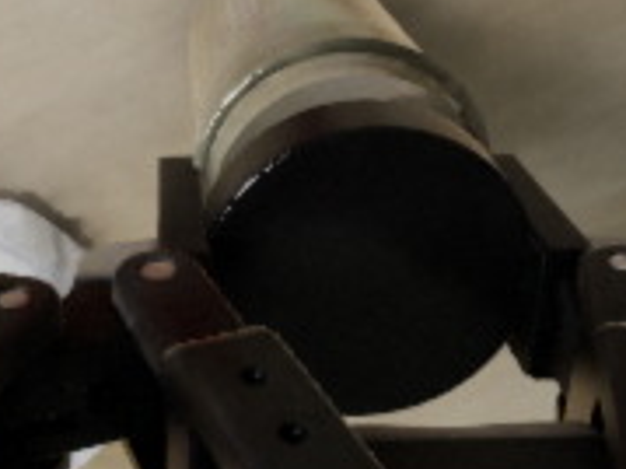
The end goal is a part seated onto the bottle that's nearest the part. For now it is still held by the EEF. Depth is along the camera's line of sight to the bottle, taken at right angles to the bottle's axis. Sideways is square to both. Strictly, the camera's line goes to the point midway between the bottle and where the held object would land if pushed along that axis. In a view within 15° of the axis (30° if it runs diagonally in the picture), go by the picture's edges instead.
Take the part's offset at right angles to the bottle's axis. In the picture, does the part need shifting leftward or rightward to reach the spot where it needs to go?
It needs shifting rightward.
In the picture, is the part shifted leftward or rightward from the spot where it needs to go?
It's shifted leftward.
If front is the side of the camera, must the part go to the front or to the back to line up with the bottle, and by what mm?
To the front, 4.5 mm.
